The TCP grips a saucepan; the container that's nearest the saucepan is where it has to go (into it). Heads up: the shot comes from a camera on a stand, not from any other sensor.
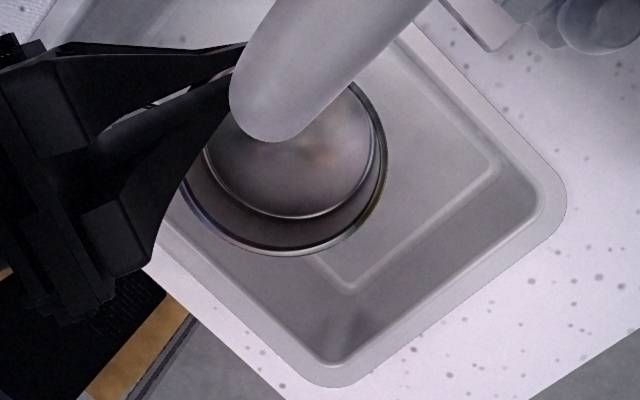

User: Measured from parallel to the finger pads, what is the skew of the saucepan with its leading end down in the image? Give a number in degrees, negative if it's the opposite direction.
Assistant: 1.4
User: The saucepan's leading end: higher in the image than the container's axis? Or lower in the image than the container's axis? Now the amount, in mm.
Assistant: 6.0 mm higher
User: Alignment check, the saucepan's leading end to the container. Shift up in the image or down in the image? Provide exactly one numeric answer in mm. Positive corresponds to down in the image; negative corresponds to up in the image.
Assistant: 6.0
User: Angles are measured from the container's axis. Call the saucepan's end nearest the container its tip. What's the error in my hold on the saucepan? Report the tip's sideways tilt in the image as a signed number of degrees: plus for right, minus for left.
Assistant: -4.1°
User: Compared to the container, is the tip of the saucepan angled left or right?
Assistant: Left.
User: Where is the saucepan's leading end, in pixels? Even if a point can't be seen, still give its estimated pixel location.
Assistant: (286, 140)
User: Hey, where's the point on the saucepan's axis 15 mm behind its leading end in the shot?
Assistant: (282, 150)
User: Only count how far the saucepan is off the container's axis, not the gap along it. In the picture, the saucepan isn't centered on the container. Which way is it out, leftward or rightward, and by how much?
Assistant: Rightward, 9.4 mm
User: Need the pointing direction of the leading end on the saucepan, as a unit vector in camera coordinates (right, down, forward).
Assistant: [0.09, -0.41, 0.91]
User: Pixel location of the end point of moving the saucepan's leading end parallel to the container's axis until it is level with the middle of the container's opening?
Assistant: (294, 133)
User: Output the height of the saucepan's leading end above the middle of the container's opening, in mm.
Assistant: 17.7
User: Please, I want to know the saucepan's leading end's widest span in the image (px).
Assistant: 176
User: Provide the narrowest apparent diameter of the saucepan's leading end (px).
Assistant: 165
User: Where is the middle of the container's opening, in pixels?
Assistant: (276, 144)
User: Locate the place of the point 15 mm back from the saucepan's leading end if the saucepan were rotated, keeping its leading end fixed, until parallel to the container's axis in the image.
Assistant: (279, 147)
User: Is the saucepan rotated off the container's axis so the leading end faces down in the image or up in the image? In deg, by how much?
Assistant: 5.5° up
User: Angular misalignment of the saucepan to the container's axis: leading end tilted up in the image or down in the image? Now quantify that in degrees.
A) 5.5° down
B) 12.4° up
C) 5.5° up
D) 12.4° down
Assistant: C
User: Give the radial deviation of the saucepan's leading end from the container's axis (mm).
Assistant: 11.1
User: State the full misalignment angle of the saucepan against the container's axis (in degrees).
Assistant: 6.9
